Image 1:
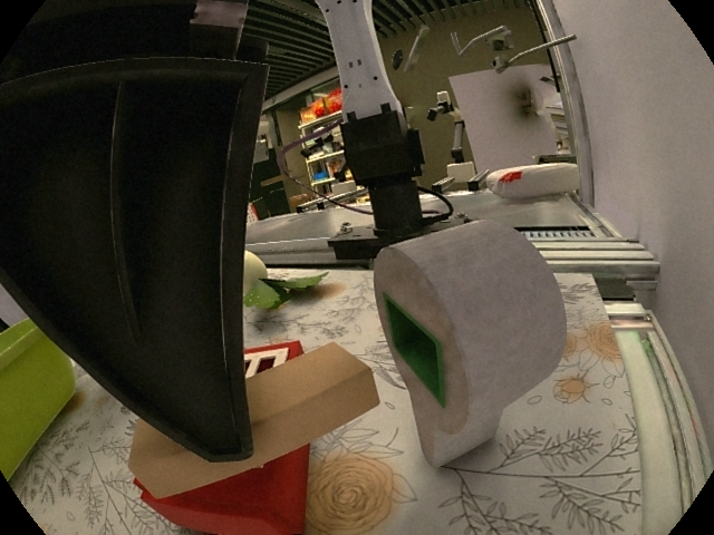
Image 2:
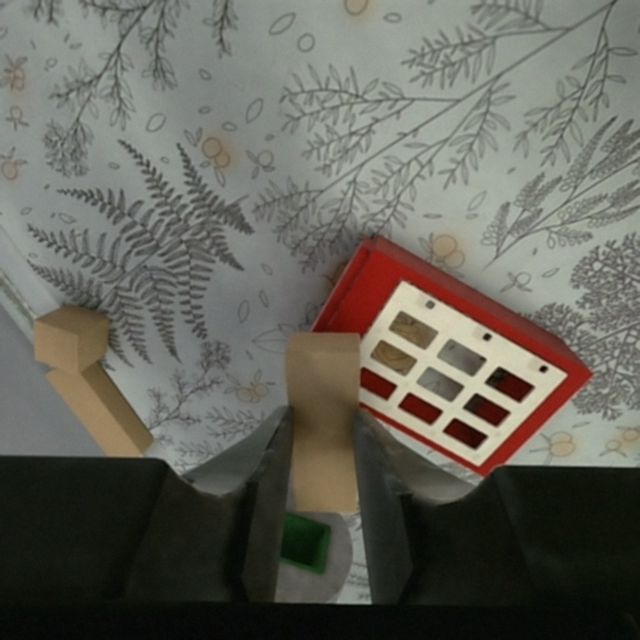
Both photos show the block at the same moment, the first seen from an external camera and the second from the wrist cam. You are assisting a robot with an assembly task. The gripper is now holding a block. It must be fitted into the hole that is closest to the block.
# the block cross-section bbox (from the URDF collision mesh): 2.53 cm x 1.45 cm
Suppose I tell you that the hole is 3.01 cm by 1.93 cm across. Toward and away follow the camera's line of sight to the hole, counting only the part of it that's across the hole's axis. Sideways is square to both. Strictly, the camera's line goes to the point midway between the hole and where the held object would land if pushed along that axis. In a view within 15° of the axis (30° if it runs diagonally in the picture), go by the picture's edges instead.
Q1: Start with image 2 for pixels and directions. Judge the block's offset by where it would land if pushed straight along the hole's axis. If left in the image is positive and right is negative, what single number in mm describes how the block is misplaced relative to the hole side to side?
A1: -10.6 mm

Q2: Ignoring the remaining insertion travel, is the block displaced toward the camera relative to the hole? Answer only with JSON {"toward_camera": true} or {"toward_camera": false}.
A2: {"toward_camera": false}

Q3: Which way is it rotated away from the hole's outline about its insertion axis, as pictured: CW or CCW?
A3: CCW

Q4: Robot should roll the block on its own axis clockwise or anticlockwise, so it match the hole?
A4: clockwise

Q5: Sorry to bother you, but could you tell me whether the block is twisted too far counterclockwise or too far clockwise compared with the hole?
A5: Counterclockwise

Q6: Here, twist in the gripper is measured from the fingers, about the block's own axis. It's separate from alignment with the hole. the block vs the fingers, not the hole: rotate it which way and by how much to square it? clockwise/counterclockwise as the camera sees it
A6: counterclockwise, 4°

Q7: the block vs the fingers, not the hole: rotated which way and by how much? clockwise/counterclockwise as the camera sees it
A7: clockwise, 4°

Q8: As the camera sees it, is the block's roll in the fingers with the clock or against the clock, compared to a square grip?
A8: with the clock

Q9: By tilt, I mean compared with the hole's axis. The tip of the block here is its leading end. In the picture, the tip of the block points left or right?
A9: right

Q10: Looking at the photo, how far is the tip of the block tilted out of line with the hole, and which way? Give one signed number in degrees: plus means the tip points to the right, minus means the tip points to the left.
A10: 15°

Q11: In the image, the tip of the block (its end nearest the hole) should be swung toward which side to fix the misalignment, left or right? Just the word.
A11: left
